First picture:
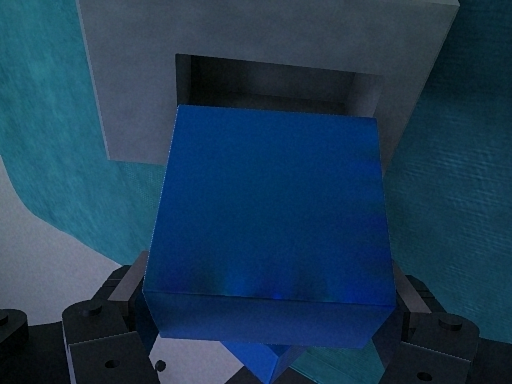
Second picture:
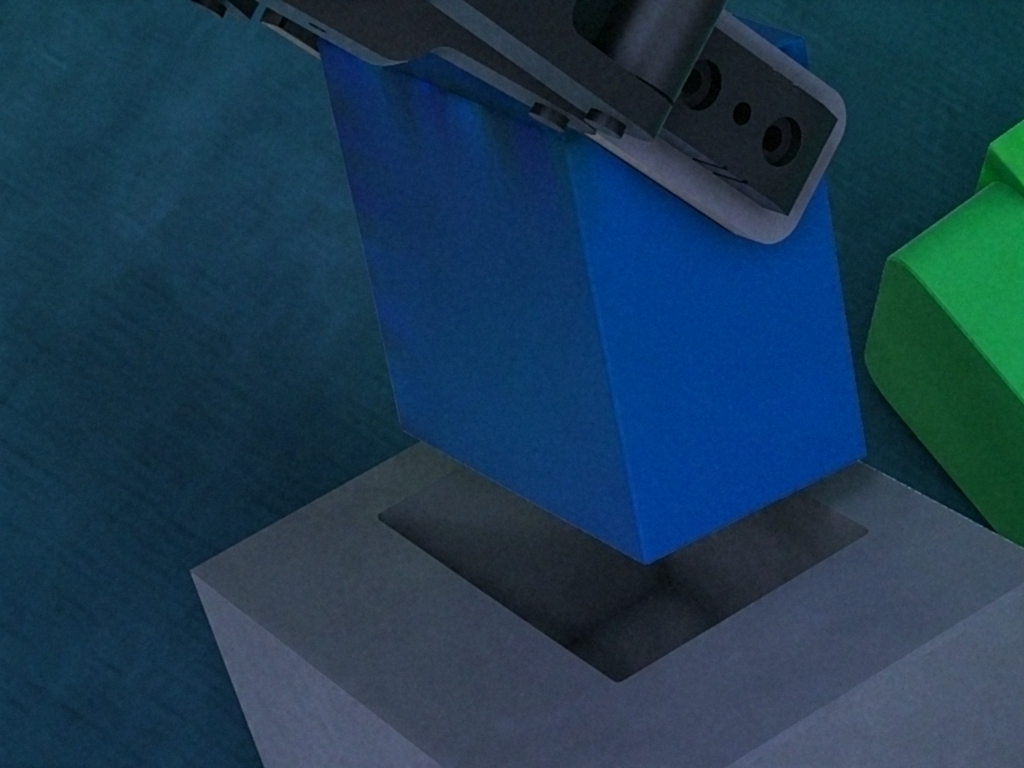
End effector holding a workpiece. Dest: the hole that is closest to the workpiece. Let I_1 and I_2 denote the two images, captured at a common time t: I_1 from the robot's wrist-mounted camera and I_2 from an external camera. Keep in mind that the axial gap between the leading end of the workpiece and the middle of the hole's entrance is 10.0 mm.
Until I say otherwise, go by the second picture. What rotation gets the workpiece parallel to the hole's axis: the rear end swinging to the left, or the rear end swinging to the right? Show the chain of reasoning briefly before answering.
Leading end at [626, 444]
30 mm back along its center line: [590, 253]
If it were straight, that would be at [571, 263]
The difference has a component of 20.7 px to the right
At about 7.23 px/mm, that's 20.7 / 7.23 = 2.9 mm
Its rear end leans asin(2.9 / 30) = 6° that way, so its leading end points to the left
=> left
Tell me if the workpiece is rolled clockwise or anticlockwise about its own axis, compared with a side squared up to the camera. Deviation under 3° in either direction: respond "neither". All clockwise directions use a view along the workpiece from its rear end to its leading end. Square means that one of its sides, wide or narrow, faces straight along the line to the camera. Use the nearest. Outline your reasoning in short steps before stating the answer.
Across its leading end, its midline runs from [515, 496] to [733, 393]
Square to the camera, that would run from [493, 468] to [758, 419]
So it's rolled about 30° anticlockwise
=> anticlockwise
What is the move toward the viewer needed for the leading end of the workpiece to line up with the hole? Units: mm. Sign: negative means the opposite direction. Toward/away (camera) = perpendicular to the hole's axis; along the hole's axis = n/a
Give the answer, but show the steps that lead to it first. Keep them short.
The second picture: leading end at [626, 444], hole at [612, 523]
The first picture: leading end at [273, 147], hole at [274, 115]
Let g be the gap along the axis, d the offset away from the second picture's camera, and s the offset to the right in the second picture
s ≈ 5.2 mm
In the second picture it looks 10.2 mm out along the axis: 0.86 g + 0.51 d = 10.2
In the first picture it looks 0.1 mm across the axis (right is positive): 0.86 d - 0.51 s = 0.1
Solving: g = 10.0 mm, d = 3.2 mm
=> 3.2
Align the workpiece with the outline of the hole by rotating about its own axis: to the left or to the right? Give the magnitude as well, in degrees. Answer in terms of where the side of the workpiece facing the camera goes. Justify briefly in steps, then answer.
Across its leading end, its midline runs from [515, 496] to [733, 393]
Matched to the hole, that would run from [512, 494] to [736, 395]
So it's rolled about 2° to the right
=> 2° left
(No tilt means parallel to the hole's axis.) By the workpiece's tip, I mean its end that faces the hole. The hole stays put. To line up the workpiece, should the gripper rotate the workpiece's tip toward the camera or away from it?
Rotate the tip 3° away from the camera.
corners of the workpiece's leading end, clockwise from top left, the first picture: [178, 103], [378, 116], [352, 184], [186, 174]
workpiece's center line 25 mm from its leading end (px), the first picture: [271, 208]
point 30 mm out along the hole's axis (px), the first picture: [272, 179]
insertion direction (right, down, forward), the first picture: [0.04, -0.77, 0.64]
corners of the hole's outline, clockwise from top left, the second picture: [372, 516], [607, 383], [872, 531], [617, 684]
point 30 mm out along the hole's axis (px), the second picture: [557, 346]
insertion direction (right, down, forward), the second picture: [0.27, 0.84, 0.47]
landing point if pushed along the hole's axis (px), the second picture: [643, 502]
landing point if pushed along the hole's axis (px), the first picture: [274, 128]
